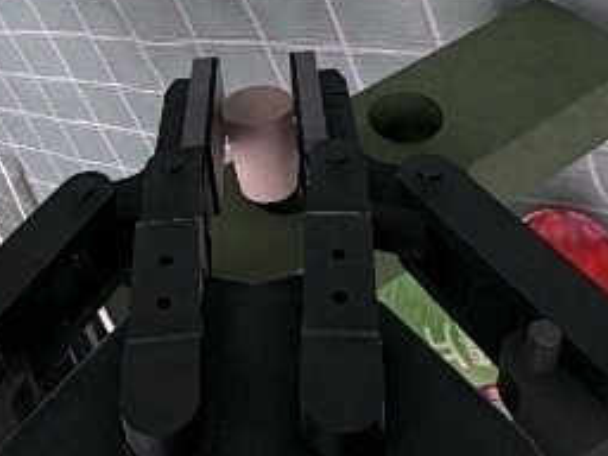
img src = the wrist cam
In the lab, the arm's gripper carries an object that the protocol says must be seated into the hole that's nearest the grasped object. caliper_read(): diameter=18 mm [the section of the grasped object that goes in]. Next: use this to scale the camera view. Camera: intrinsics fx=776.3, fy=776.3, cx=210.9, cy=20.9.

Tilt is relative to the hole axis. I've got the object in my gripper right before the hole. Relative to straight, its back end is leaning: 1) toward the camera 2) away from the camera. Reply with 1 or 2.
2
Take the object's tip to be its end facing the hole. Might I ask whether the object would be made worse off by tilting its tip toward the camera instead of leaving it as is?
Yes
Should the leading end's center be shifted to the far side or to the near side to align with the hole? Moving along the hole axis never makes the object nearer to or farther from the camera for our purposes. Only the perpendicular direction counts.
far side
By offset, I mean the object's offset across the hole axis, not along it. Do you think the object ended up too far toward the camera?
Yes
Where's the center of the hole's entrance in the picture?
(286, 184)
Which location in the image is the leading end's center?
(269, 184)
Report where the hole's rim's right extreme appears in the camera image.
(325, 178)
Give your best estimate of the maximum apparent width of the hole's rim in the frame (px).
79
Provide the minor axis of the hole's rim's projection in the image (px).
60
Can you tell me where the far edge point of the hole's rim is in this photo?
(281, 155)
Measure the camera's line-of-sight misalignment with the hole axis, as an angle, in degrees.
41.8
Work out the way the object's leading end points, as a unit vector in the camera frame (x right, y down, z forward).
[0.16, 0.89, 0.44]
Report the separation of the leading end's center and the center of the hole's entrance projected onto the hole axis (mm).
4
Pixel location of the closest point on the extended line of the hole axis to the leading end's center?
(284, 174)
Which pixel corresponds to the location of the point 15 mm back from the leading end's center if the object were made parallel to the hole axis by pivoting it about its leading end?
(263, 146)
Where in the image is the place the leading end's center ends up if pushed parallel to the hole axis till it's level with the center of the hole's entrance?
(271, 194)
